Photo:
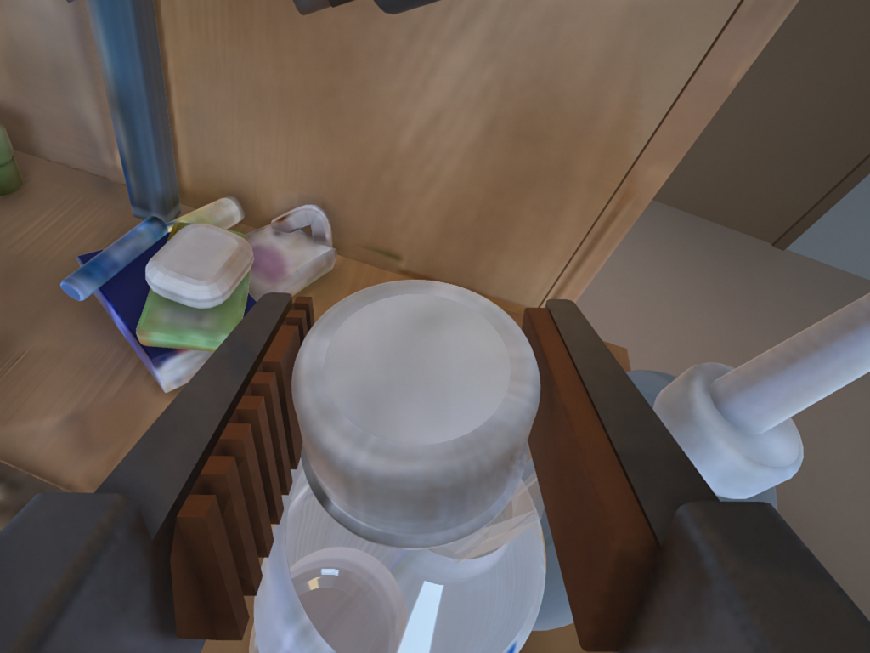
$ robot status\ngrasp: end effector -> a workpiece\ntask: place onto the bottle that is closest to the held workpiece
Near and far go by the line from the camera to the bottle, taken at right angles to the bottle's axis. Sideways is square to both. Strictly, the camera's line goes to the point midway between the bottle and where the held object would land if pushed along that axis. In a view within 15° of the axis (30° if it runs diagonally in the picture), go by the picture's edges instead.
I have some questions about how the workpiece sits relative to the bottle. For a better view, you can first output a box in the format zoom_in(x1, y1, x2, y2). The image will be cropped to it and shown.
zoom_in(110, 113, 650, 653)
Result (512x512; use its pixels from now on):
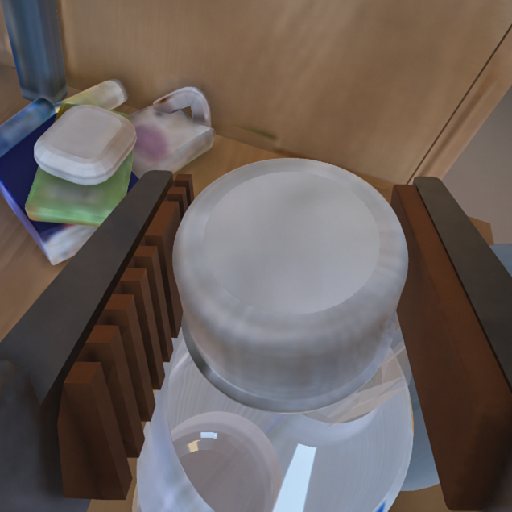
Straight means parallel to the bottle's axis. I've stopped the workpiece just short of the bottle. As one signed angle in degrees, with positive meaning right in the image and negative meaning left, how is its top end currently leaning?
-12°
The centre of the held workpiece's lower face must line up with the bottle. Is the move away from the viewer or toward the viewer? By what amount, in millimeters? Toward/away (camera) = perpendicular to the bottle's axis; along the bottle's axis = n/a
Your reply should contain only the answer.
7.9 mm away
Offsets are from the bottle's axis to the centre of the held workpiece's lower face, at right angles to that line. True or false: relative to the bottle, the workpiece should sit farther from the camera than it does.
True
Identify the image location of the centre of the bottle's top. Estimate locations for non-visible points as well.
x=352, y=323
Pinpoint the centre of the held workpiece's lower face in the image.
x=289, y=304
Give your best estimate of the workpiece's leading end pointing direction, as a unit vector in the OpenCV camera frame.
[-0.05, 0.65, 0.76]
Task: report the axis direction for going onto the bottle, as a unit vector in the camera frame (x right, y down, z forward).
[-0.29, 0.62, 0.73]
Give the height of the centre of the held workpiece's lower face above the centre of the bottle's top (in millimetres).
6.1
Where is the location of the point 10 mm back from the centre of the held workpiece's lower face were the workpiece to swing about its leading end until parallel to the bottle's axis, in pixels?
x=310, y=268
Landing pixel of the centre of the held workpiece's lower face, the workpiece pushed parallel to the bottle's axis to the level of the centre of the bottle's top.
x=279, y=322
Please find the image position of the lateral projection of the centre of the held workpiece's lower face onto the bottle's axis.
x=367, y=306
